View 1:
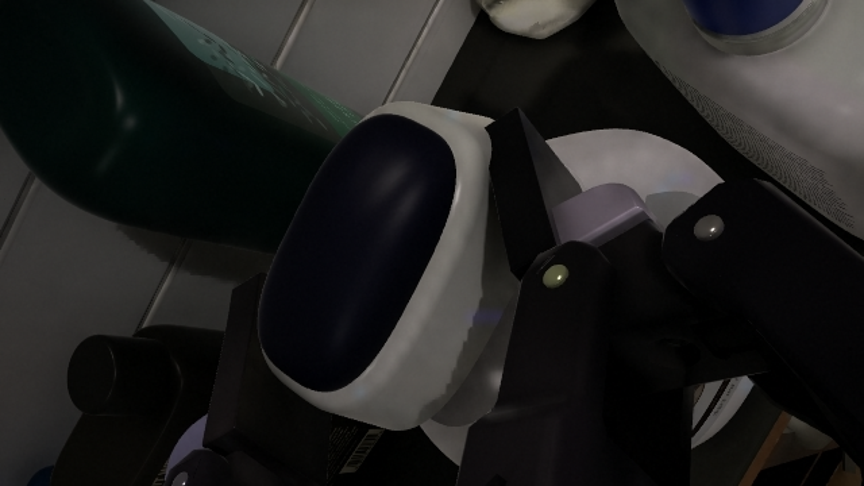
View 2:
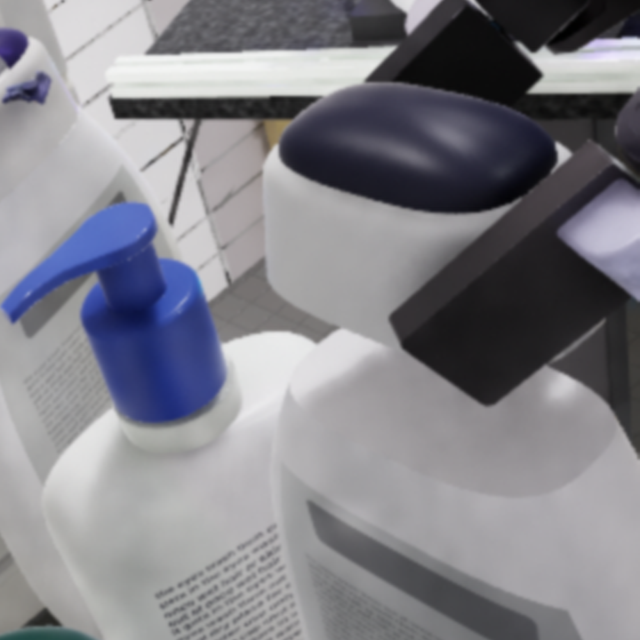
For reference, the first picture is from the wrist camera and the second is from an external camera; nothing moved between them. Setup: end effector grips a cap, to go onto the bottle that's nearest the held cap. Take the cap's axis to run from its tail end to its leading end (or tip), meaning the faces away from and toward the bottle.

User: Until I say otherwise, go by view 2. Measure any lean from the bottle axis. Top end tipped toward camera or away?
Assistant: away

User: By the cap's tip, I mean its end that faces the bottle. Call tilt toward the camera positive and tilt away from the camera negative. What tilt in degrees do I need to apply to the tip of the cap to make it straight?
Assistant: -2°

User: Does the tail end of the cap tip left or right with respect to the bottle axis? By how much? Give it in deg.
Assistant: right, 2 deg

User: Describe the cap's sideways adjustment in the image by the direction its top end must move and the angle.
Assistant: Left, 2°

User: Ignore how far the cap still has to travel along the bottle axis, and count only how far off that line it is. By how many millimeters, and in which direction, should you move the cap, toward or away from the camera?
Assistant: 1.7 mm toward the camera

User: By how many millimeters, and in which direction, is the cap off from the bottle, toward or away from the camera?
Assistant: 1.7 mm away from the camera
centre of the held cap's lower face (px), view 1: (431, 271)
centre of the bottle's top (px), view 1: (485, 286)
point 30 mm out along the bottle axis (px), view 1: (412, 266)
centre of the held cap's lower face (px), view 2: (425, 282)
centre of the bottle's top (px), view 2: (439, 400)
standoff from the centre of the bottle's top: 26.4 mm
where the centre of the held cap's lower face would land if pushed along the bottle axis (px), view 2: (444, 392)
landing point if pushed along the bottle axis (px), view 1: (493, 289)
